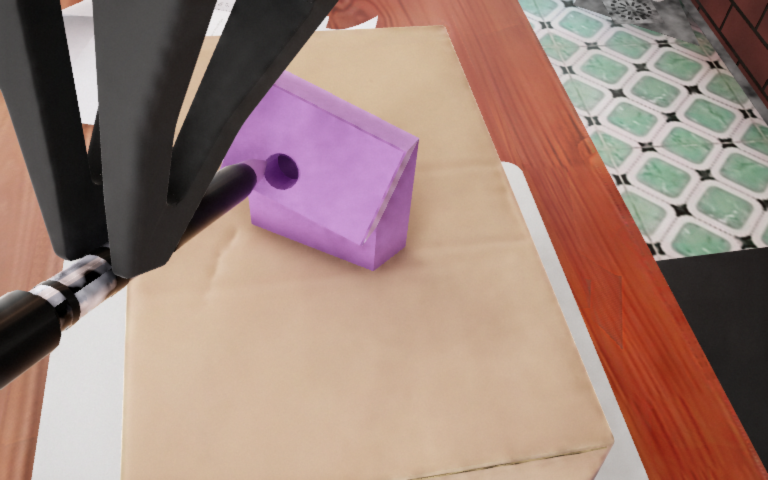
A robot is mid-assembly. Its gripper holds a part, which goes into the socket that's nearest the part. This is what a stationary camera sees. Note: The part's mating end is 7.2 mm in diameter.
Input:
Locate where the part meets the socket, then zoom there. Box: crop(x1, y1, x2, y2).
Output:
crop(200, 80, 320, 200)
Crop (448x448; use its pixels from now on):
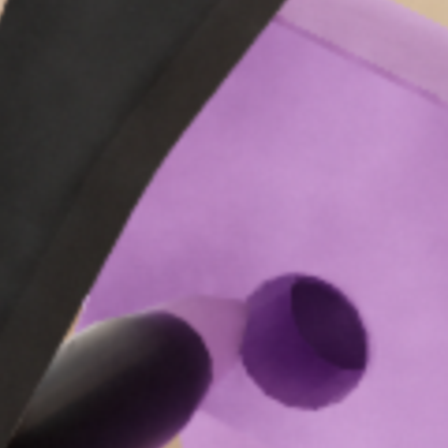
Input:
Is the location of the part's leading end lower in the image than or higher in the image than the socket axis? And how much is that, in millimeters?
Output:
higher, 3.0 mm
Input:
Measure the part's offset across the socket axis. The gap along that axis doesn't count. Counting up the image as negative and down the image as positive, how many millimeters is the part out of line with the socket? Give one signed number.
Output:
-3.0 mm
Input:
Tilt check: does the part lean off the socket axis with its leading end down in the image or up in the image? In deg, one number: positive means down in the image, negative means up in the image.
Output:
-3
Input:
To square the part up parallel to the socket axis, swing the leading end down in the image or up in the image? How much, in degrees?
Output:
down, 3°
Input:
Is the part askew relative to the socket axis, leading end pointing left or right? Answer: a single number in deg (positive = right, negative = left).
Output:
+3
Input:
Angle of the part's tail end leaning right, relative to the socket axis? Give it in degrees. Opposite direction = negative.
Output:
-3
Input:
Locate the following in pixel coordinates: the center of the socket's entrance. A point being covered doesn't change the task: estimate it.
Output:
(301, 342)
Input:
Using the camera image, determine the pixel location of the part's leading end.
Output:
(250, 302)
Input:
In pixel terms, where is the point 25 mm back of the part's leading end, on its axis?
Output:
(96, 408)
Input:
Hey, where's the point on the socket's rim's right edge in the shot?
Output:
(369, 346)
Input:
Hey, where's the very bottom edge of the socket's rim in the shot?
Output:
(305, 410)
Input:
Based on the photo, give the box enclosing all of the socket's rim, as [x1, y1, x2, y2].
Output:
[236, 272, 367, 410]
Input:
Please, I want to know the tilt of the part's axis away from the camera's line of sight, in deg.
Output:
31°
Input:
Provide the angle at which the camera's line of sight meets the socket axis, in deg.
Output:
26°
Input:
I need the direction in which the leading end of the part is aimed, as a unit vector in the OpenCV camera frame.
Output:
[0.28, -0.39, 0.88]
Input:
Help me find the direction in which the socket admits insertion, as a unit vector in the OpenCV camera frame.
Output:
[0.23, -0.34, 0.91]
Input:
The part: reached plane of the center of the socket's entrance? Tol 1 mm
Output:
yes
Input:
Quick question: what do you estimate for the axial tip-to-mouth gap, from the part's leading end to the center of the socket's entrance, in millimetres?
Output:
0.2 mm
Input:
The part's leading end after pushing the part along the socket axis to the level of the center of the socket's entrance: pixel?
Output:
(252, 301)
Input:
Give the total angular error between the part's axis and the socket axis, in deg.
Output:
4°
